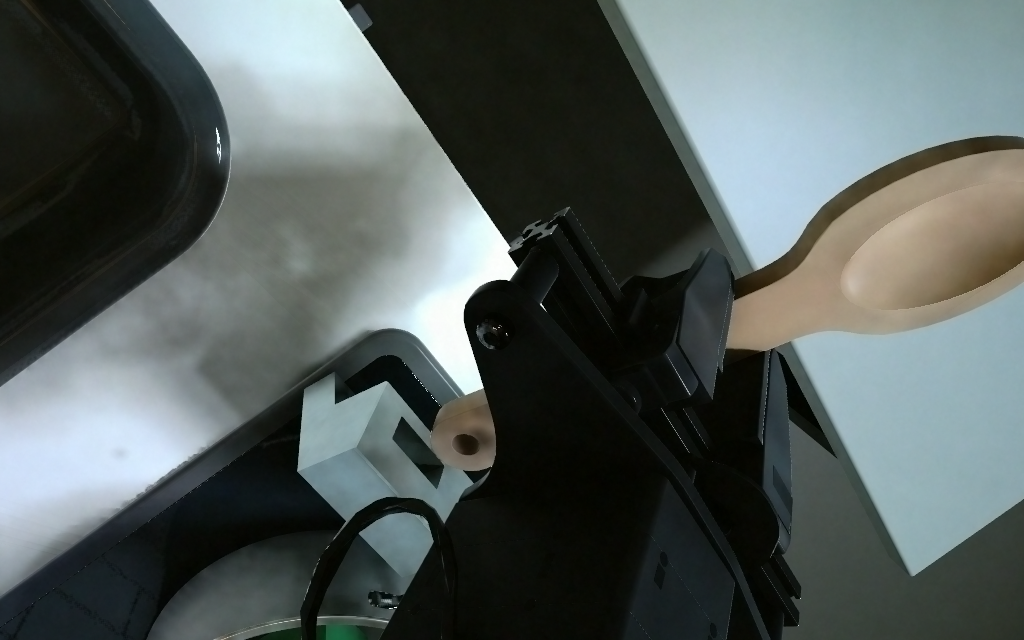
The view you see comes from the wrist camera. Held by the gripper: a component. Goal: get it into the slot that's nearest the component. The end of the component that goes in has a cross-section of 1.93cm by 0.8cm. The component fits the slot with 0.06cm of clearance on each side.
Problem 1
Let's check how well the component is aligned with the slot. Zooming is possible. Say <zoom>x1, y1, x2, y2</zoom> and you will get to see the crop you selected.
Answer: <zoom>350, 390, 480, 520</zoom>
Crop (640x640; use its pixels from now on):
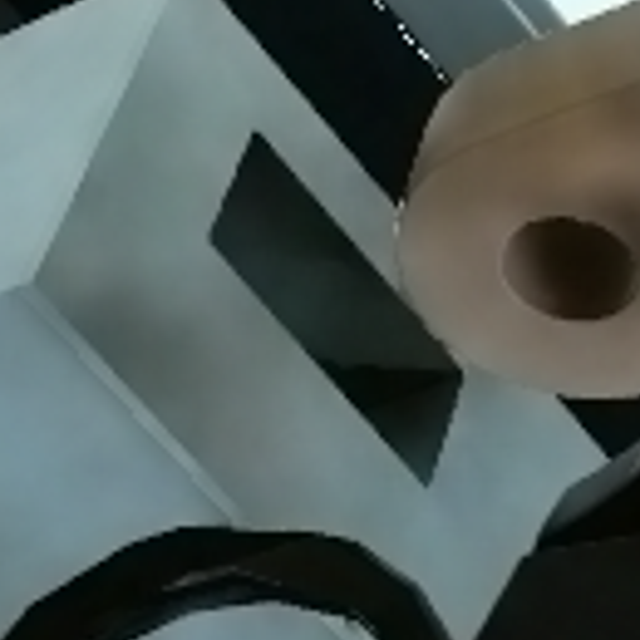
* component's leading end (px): (443, 278)
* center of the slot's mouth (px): (341, 309)
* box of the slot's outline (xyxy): [206, 126, 465, 491]
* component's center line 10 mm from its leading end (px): (588, 218)
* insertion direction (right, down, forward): [-0.83, 0.39, 0.40]
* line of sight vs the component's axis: 57.7 deg
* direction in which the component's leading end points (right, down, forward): [-0.83, 0.40, 0.39]
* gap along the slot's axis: 6 mm
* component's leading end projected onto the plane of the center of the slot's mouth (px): (364, 309)

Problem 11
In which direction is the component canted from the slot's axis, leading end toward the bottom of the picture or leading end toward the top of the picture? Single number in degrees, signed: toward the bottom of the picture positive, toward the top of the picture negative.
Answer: 0.9

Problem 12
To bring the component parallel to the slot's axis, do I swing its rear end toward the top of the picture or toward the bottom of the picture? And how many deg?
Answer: 0.9 deg down

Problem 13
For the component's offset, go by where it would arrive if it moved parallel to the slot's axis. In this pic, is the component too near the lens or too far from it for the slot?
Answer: Too far

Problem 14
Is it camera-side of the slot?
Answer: No.
